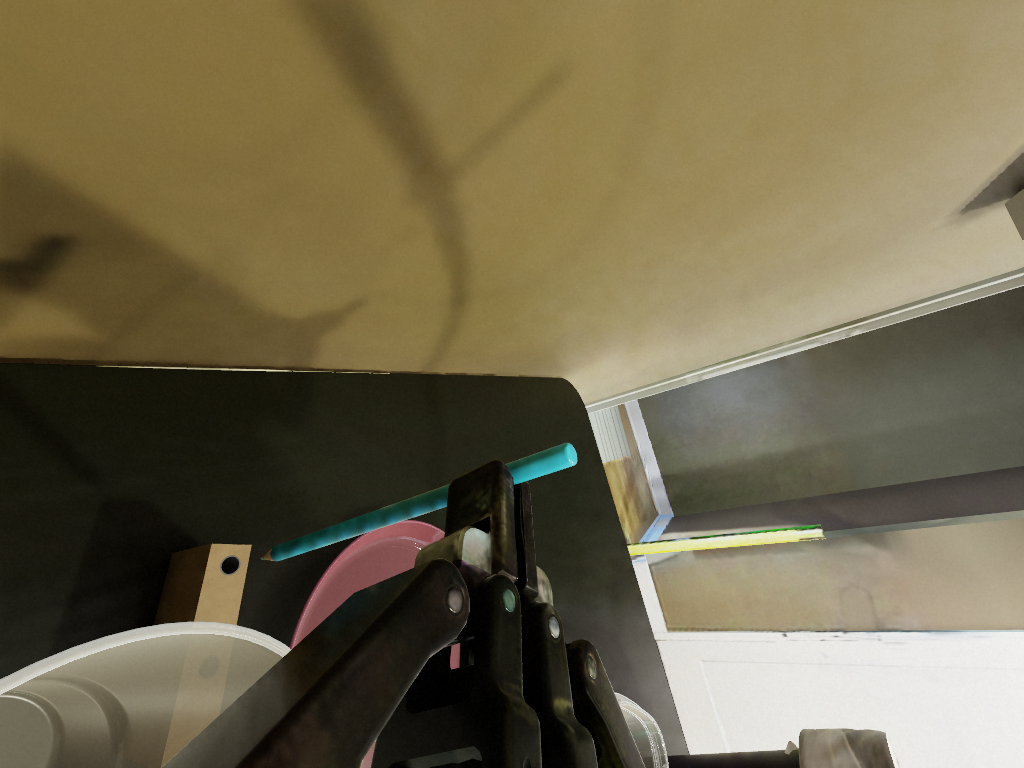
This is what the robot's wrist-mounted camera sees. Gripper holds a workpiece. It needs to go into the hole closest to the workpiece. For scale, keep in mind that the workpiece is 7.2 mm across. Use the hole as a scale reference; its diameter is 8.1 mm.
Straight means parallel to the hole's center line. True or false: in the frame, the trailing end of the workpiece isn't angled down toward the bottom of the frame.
True
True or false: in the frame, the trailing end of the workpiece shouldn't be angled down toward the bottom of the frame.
False
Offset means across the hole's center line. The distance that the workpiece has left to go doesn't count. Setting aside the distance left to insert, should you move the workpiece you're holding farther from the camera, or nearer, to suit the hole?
Nearer
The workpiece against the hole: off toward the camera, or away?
away
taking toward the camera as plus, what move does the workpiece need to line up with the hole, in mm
+5.3 mm
